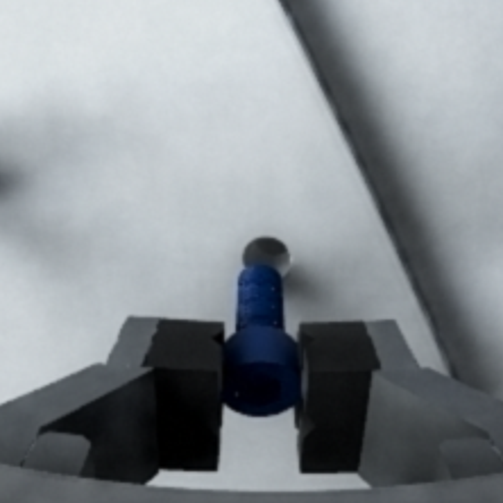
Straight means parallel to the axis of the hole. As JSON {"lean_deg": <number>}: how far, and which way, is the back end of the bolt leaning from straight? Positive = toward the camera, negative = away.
{"lean_deg": -10}

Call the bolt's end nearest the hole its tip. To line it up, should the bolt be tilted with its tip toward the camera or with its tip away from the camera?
Tilt it 10° with its tip away from the camera.

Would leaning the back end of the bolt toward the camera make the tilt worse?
No

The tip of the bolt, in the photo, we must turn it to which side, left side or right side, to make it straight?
right

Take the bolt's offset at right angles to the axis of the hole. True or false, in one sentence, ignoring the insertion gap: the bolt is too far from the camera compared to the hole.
True, it is too far from the camera.

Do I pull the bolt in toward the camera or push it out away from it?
Pull it in toward the camera, 2.5 mm.
